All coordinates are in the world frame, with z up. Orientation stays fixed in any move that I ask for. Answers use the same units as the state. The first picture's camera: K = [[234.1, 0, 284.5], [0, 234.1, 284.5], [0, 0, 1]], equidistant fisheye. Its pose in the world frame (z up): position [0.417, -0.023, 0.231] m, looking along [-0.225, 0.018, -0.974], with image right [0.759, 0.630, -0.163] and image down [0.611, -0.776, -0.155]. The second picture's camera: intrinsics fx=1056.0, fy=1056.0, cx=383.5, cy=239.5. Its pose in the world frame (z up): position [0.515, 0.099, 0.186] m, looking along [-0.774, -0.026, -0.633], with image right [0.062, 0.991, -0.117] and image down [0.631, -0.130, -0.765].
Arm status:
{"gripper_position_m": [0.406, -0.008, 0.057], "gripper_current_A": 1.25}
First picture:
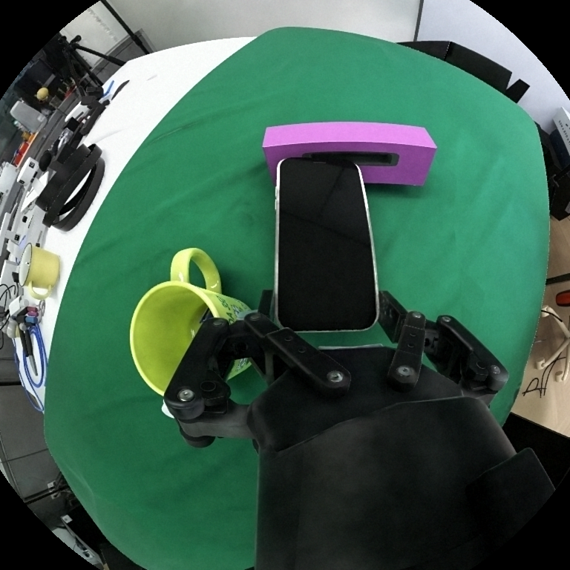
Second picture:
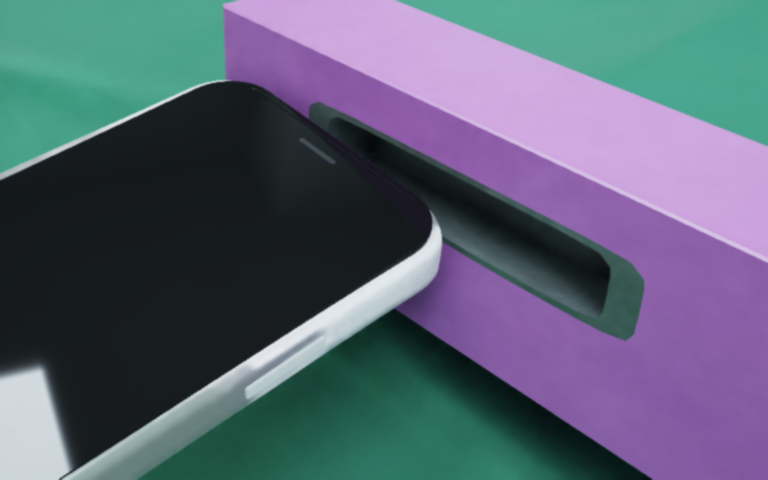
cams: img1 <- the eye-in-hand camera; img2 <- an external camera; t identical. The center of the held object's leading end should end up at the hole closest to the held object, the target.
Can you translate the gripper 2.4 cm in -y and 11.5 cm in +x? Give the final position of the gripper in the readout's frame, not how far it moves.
[0.521, -0.032, 0.057]

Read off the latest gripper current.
1.25 A

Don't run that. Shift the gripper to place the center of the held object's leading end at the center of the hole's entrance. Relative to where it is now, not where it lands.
[0.023, 0.021, 0.000]
